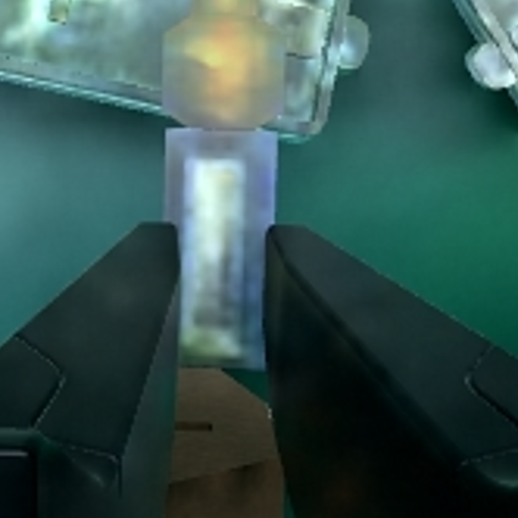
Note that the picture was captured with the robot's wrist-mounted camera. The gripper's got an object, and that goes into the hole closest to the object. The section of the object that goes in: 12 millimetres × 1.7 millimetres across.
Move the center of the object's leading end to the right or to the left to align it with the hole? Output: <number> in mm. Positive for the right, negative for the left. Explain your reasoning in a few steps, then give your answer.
Leading end at (215, 366), hole at (155, 426)
Gap along the axis ≈ 9.0 mm
Pushed straight in, it lands at (214, 448)
Its miss has a component of 59.0 px to the right
Scale that way ≈ 8.96 px/mm
Offset = 59.0 / 8.96 = 6.6 mm
So: -6.6
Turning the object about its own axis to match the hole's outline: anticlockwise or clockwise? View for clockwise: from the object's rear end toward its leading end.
Anticlockwise
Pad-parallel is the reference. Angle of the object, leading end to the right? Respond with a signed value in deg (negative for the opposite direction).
0
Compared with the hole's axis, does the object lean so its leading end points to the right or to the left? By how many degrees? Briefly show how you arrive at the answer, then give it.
Leading end at (215, 366)
30 mm back along its center line: (221, 89)
If it were straight, that would be at (220, 90)
The difference has a component of 1.2 px to the right
At about 9.38 px/mm, that's 1.2 / 9.38 = 0.1 mm
Its rear end leans asin(0.1 / 30) = 0° that way
So: 0 deg
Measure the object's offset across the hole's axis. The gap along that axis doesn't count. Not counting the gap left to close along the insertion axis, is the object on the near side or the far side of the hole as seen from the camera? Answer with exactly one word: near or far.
near
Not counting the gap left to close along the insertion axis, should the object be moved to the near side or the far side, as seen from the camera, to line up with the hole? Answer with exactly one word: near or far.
far
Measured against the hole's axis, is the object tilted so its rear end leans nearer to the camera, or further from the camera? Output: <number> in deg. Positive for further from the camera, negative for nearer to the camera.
2
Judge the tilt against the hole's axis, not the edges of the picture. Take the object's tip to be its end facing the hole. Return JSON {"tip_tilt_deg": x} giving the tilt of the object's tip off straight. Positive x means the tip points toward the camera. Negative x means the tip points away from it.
{"tip_tilt_deg": 2}
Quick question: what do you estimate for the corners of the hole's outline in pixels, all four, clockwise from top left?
(100, 420), (210, 422), (211, 431), (98, 429)
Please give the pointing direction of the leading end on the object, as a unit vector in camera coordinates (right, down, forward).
[-0.02, 1.00, 0.02]
